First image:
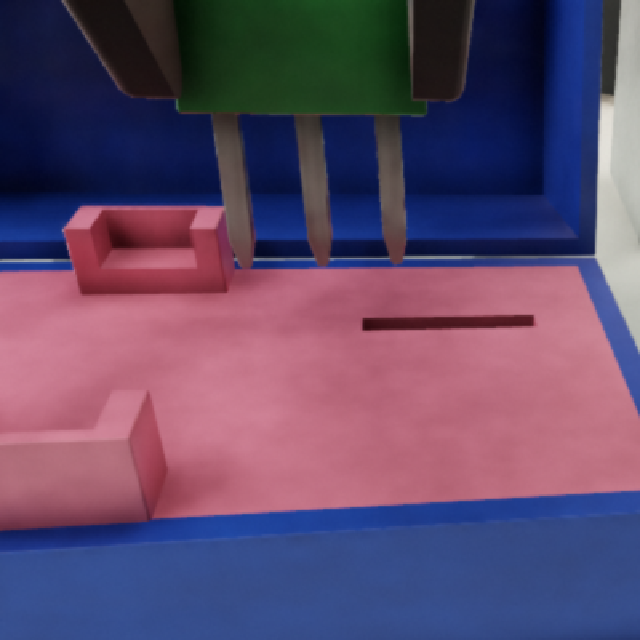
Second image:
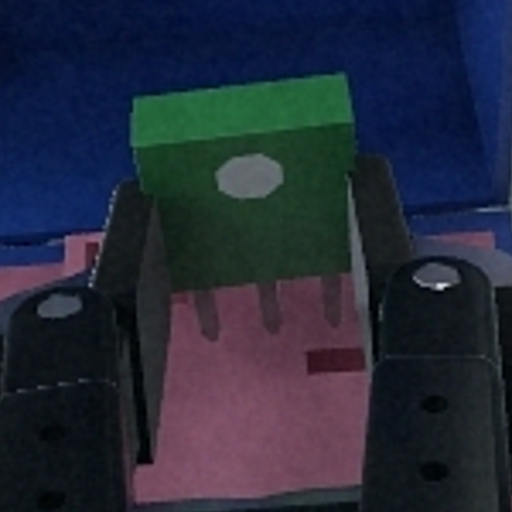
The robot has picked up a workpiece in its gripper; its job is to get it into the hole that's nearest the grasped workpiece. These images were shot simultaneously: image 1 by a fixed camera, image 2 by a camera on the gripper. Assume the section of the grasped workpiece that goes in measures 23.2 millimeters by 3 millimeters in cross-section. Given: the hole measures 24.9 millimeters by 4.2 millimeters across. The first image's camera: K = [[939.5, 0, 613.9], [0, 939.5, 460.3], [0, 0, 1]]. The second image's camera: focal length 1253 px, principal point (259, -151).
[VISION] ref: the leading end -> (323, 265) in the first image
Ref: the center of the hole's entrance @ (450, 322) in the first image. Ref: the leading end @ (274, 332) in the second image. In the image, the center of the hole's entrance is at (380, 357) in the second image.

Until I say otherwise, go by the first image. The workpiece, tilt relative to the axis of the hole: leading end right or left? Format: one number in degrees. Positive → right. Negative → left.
0

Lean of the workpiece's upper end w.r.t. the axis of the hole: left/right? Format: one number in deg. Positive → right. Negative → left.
0

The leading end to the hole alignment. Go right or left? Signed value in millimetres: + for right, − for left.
+17.1

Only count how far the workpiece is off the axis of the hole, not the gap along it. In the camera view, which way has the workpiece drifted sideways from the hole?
To the left

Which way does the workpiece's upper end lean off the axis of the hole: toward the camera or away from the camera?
Away

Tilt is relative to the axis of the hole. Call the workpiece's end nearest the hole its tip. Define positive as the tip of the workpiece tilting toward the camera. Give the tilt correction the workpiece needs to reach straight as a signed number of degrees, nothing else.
-10

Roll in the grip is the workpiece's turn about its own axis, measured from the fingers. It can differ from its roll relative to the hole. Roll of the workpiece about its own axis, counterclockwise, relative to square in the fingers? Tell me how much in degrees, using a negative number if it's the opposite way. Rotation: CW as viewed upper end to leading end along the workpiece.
+2
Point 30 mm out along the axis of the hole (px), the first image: (444, 108)
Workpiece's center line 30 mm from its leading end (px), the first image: (299, 27)
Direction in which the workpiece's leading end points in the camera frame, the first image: [-0.02, 0.91, 0.40]
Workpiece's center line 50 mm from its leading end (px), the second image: (244, 128)
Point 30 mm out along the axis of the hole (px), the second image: (380, 279)
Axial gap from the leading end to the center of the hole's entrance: 8.0 mm
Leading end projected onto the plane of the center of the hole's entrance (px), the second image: (277, 351)
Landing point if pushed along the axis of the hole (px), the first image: (328, 318)

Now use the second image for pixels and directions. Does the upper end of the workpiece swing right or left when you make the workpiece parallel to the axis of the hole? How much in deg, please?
Right, 1 degree
